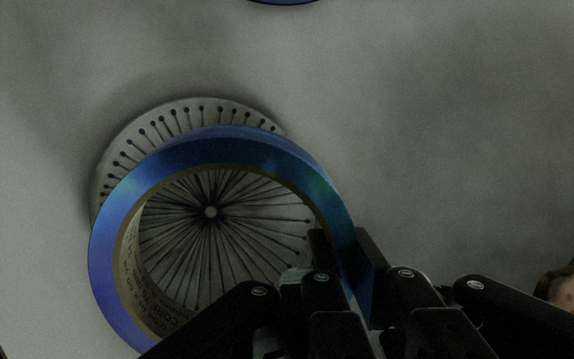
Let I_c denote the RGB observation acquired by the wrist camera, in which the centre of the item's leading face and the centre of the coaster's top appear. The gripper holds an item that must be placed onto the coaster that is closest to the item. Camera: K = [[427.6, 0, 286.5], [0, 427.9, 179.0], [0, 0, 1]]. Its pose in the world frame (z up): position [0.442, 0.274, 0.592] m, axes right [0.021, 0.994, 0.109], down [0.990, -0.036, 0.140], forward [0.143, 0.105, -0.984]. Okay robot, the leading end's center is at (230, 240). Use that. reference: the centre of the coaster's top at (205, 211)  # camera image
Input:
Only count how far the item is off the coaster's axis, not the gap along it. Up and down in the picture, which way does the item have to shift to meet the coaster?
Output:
Up

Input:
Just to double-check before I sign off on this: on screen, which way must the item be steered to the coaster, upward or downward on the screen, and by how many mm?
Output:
Upward, 7.8 mm

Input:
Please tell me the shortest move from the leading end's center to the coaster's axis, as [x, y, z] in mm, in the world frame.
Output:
[-8.0, -11.5, 0.0]

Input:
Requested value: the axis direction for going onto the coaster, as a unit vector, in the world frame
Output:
[0.00, 0.00, -1.00]

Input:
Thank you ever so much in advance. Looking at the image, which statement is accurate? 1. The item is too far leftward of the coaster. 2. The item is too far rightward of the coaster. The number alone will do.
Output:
2

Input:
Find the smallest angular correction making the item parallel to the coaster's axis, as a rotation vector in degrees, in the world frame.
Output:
[-3, -9, 0]

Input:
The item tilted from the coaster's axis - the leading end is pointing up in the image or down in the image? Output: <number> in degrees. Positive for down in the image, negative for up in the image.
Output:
-9.4

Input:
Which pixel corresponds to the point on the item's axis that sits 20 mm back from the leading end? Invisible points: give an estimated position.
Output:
(227, 263)

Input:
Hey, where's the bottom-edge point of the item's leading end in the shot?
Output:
(233, 338)

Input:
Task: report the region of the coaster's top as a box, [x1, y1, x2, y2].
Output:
[88, 97, 314, 318]

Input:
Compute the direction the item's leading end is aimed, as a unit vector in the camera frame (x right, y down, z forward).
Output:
[-0.06, -0.30, 0.95]

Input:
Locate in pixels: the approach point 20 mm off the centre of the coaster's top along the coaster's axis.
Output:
(201, 221)

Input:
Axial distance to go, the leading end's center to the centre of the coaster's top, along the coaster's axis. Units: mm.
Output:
Unclear from nearly end-on: roughly 9 to 30 mm. A side view would help.

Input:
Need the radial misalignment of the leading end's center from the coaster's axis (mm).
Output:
14.0 mm
